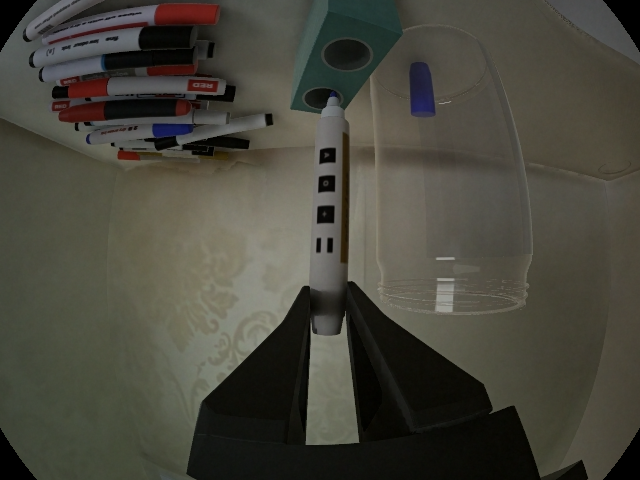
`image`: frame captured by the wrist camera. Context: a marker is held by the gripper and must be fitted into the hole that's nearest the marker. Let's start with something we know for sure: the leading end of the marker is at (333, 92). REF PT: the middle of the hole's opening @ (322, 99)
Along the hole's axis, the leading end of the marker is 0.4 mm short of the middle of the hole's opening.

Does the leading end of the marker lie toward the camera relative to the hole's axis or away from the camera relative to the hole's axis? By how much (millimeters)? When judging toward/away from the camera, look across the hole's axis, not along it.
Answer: 7.8 mm toward
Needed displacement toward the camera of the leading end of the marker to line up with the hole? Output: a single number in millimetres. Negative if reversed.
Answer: -7.8
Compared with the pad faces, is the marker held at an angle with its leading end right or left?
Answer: right
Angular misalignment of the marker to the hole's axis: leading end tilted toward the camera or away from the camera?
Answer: away
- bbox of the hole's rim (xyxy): [304, 88, 341, 108]
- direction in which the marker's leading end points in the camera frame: [0.04, -0.99, 0.14]
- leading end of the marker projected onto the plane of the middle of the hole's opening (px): (333, 91)
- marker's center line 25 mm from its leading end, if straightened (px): (333, 128)
